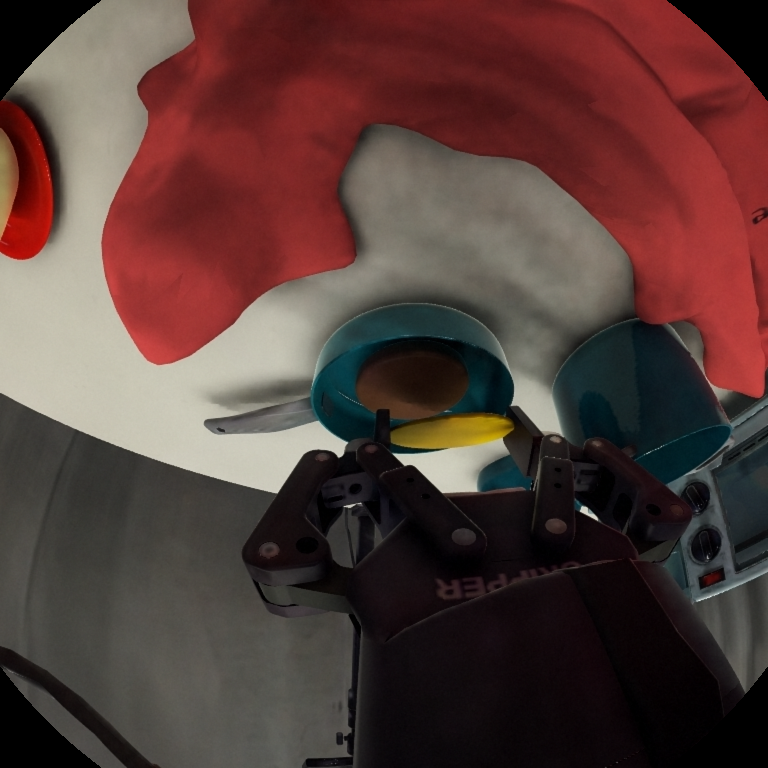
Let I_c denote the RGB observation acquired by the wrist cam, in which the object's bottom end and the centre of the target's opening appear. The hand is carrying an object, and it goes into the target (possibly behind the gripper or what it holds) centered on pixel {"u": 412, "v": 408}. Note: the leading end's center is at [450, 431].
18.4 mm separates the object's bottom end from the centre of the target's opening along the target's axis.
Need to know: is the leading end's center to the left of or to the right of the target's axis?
Right
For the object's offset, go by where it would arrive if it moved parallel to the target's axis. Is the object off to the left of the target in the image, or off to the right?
It's off to the right.
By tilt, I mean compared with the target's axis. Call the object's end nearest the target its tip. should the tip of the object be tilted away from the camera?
yes
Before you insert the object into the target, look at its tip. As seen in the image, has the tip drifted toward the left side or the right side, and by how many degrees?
The right side, 2 degrees
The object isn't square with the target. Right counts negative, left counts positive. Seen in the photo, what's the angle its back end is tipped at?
2°
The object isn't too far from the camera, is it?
No, it isn't.
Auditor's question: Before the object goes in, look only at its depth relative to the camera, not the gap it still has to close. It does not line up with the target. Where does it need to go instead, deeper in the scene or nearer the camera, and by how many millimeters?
Deeper in the scene, 3.9 mm
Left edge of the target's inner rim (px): [317, 417]
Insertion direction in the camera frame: [0.00, -0.80, 0.60]
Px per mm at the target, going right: 1.8
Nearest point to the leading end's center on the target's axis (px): [414, 438]
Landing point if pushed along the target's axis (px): [446, 401]
